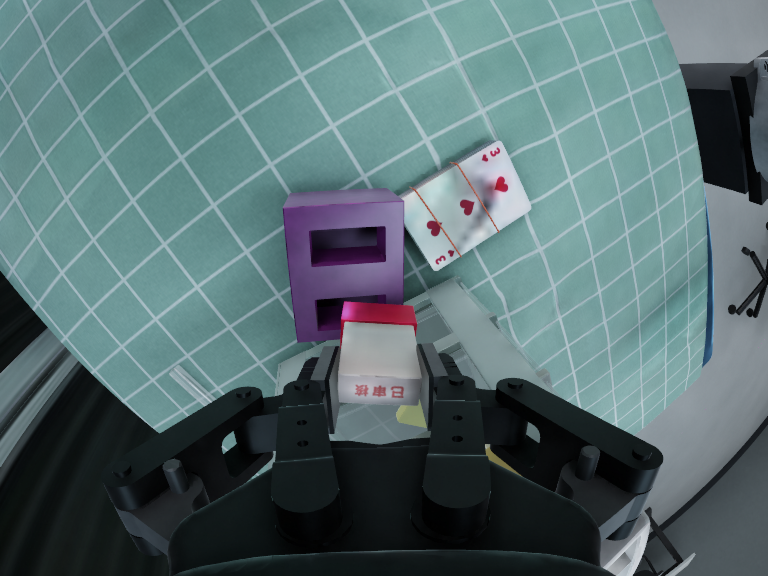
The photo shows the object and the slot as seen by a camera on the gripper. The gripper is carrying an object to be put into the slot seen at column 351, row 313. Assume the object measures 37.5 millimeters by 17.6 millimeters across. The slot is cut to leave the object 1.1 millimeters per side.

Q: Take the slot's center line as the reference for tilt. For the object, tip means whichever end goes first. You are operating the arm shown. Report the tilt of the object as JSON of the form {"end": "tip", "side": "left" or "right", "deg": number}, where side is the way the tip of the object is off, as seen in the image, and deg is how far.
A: {"end": "tip", "side": "right", "deg": 8}
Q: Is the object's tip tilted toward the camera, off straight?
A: No.
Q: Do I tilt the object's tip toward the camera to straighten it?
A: Yes.
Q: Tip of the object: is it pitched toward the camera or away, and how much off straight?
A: Away, 2°
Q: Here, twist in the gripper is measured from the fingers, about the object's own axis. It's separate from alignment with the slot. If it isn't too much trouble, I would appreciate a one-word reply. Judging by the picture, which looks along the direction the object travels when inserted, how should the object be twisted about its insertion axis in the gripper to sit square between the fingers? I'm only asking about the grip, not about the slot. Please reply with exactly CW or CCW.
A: CCW
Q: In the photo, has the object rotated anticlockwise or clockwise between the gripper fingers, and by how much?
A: It has rotated 6° clockwise between the fingers.
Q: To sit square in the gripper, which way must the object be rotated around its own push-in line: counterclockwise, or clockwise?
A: It must be rotated counterclockwise, by 6 degrees.
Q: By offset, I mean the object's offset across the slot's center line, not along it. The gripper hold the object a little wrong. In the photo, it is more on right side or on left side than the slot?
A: Right side
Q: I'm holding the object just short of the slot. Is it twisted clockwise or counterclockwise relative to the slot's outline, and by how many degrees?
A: Clockwise, 5 degrees.
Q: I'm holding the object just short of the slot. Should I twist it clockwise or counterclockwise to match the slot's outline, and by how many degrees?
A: Counterclockwise, 5 degrees.
